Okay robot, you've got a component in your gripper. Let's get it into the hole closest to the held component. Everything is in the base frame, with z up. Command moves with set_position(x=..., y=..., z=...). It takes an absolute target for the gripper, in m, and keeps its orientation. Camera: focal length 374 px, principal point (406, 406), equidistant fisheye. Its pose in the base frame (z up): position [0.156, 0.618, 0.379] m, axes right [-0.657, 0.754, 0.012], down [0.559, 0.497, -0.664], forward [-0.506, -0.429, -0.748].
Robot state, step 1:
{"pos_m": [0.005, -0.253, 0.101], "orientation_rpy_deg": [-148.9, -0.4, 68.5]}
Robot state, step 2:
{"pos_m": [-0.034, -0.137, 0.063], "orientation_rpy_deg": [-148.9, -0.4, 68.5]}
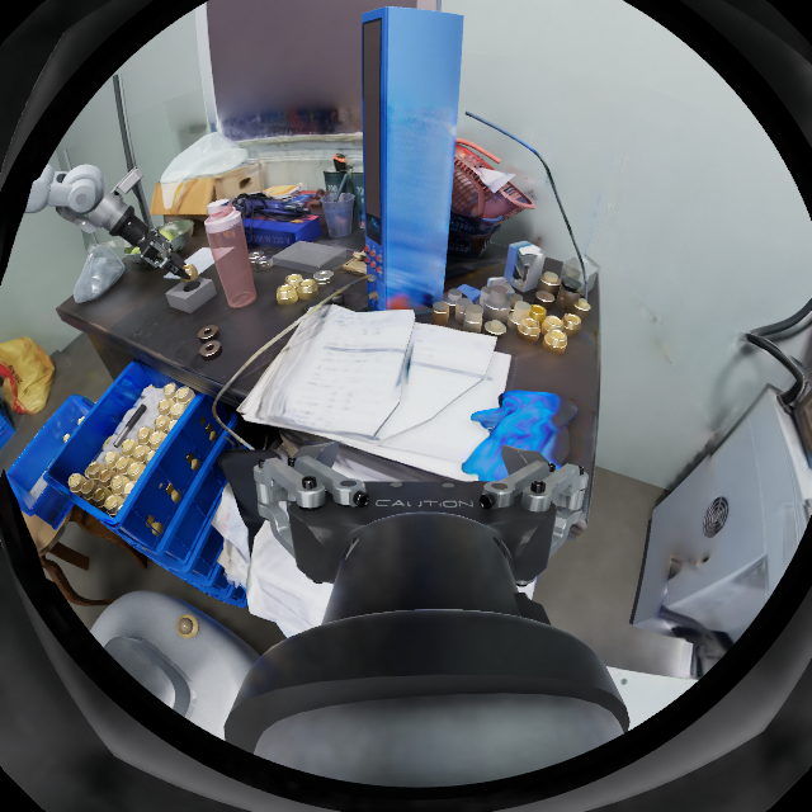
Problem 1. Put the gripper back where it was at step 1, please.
set_position(x=0.005, y=-0.253, z=0.101)
